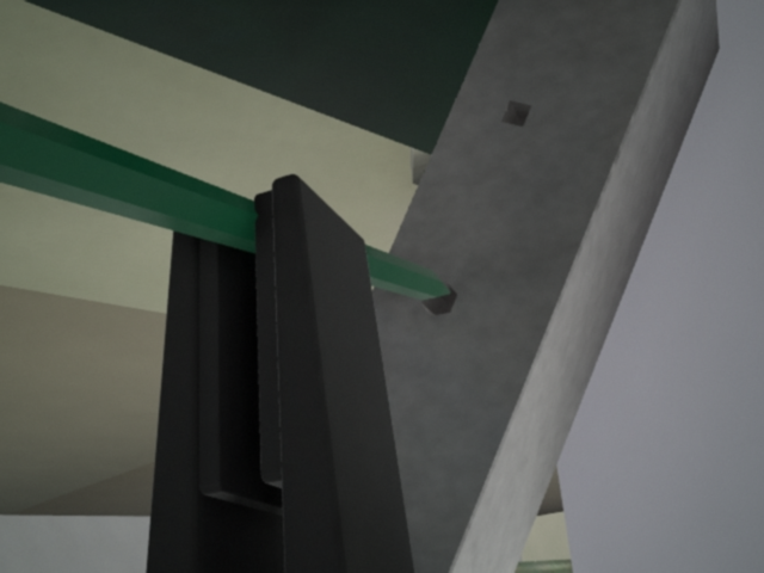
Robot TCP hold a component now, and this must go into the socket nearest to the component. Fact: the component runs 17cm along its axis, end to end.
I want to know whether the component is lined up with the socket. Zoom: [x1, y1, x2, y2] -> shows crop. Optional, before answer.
[400, 230, 530, 360]
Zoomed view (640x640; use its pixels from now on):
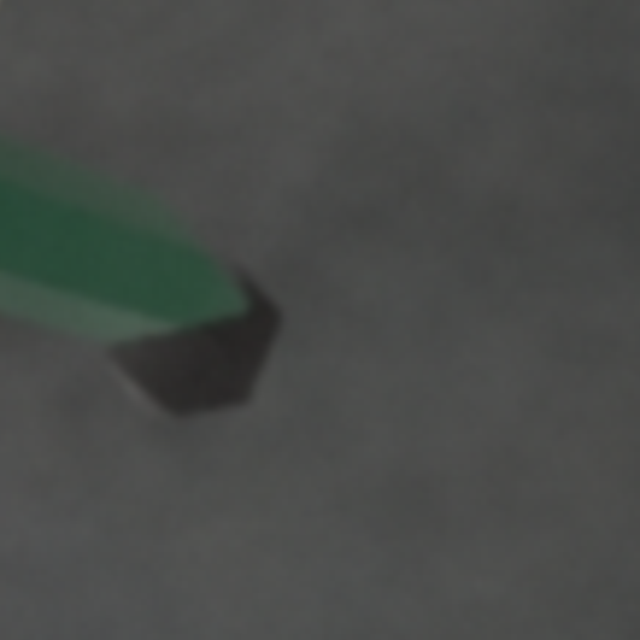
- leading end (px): (240, 305)
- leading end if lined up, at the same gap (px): (176, 322)
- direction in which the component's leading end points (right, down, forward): [0.35, 0.10, 0.93]
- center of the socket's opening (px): (189, 334)
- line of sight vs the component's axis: 17°
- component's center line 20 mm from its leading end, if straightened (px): (110, 180)
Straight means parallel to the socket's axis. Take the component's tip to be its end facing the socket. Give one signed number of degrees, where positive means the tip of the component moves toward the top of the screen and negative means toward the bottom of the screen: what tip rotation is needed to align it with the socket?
-11
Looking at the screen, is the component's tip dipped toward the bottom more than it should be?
No
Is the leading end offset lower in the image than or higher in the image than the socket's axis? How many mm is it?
1 mm higher
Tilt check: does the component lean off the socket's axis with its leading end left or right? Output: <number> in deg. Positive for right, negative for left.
0
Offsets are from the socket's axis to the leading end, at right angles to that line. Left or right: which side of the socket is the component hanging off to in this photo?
right
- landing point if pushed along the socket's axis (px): (252, 317)
